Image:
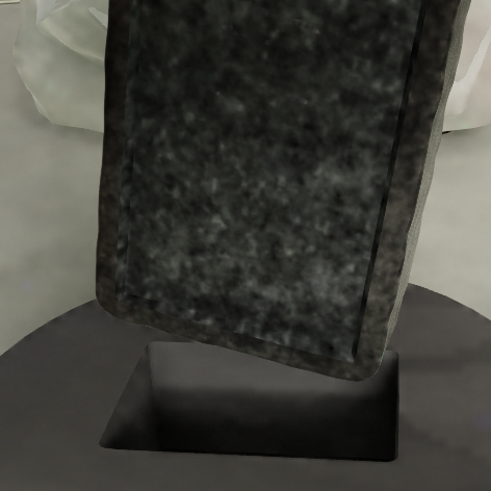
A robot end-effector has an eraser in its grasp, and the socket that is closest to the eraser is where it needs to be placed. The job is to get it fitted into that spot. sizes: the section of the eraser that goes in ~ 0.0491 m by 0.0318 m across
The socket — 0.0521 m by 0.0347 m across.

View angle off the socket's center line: 55°
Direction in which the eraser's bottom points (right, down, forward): [-0.15, 0.89, 0.43]
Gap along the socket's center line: 1.85 cm
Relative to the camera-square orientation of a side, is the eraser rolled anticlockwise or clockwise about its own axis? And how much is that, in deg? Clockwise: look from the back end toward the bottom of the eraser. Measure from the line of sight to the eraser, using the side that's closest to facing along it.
13° clockwise
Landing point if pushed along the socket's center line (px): (262, 395)
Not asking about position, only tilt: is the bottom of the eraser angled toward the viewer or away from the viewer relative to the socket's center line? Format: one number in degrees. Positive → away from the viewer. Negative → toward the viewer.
1
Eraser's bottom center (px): (258, 309)
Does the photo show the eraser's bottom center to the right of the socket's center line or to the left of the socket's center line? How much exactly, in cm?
0.04 cm right
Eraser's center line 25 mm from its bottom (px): (276, 180)
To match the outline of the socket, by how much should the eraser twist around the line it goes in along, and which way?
Anticlockwise, 9°.
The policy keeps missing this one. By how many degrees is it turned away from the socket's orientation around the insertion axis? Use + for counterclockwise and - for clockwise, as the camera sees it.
-9°
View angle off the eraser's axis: 60°
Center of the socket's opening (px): (259, 395)
